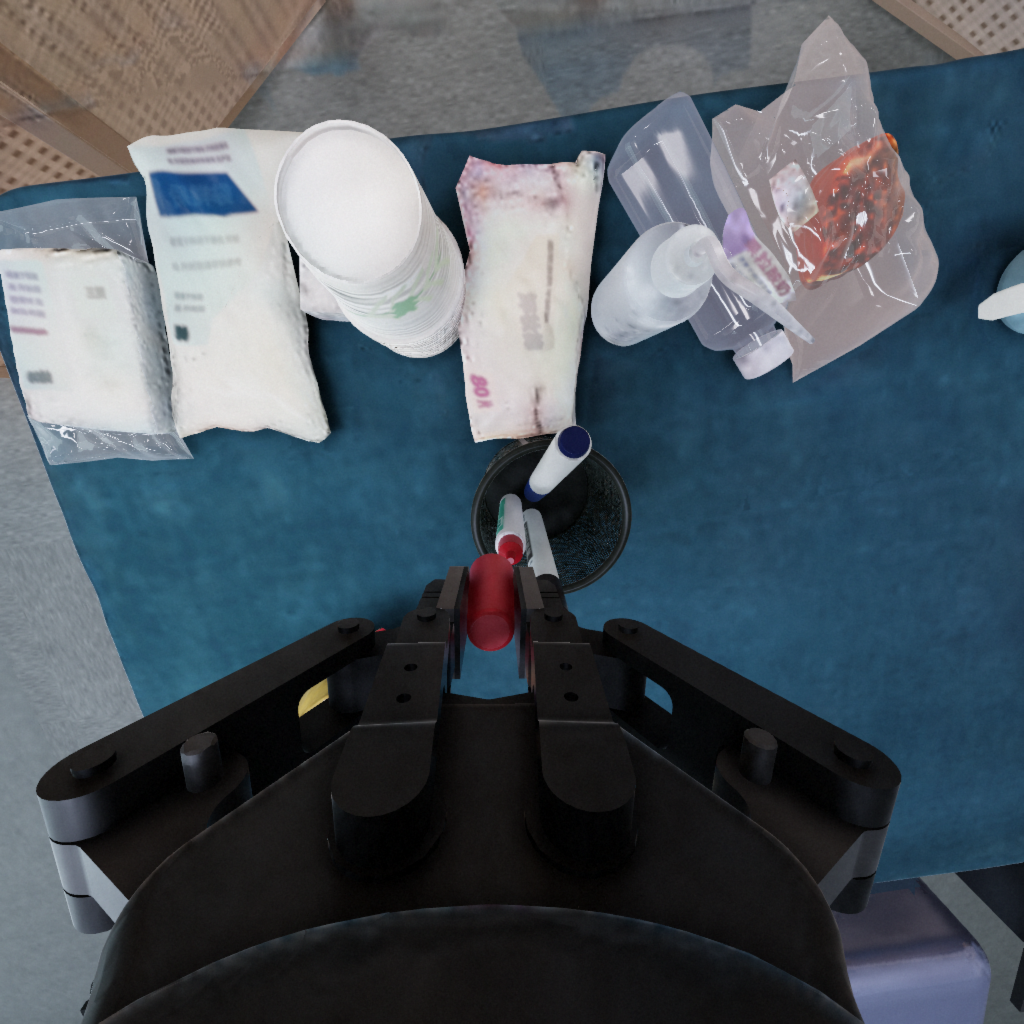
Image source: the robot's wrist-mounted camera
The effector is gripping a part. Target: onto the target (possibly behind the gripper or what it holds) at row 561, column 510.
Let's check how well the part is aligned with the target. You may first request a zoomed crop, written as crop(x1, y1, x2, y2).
crop(430, 500, 540, 610)
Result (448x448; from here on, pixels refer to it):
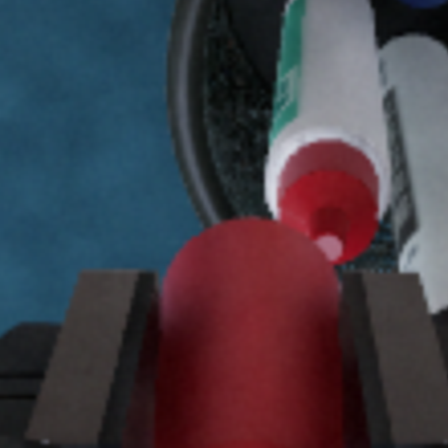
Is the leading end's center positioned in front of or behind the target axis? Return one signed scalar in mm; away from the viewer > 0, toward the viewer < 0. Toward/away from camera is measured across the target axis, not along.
-7.0
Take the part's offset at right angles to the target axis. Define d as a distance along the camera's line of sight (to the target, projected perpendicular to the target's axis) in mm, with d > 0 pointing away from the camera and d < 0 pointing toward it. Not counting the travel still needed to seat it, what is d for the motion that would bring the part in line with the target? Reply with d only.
7.0
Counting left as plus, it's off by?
8.4 mm
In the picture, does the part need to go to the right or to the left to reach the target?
It needs to go to the right.
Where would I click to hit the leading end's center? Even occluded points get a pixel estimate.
(251, 301)
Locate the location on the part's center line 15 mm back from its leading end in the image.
(250, 368)
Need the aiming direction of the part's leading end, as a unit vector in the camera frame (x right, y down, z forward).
[-0.04, -0.26, 0.97]
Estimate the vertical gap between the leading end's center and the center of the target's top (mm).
33.0
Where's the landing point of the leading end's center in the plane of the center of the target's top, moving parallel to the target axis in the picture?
(253, 194)
